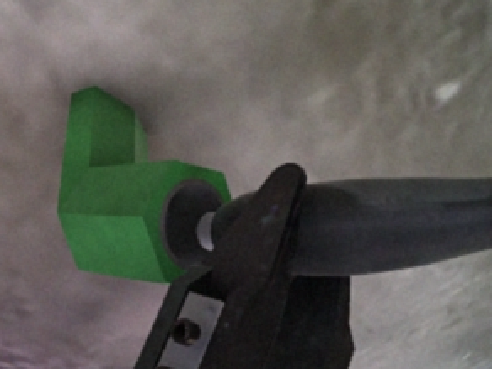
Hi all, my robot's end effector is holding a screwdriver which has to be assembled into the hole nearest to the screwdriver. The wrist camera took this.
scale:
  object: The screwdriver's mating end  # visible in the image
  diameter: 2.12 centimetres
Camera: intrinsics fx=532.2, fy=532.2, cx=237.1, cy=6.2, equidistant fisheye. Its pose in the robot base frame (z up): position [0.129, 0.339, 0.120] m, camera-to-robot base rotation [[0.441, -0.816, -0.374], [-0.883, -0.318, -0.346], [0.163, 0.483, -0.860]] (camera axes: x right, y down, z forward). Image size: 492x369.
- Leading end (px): [209, 231]
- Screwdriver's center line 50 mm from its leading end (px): [379, 225]
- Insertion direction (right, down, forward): [-0.75, 0.27, 0.60]
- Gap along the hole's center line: 1.2 mm
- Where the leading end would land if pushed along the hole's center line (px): [205, 231]
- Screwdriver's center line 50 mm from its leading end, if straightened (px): [379, 225]

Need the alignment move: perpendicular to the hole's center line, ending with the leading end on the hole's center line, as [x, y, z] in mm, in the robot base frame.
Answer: [1.8, 3.5, -0.1]

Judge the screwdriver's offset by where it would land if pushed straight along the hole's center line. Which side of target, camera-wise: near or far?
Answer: Far.

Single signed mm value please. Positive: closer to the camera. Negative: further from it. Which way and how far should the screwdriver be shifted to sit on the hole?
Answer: 3.6

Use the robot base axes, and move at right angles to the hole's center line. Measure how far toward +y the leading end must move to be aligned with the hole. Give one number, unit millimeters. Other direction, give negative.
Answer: 3.5

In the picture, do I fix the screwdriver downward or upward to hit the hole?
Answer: Fix it upward in the picture.

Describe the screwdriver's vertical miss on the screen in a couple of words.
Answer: Too far down

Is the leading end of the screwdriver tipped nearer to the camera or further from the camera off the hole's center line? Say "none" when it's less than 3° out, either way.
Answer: none

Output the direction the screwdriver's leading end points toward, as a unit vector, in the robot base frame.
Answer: [-0.78, 0.37, -0.50]
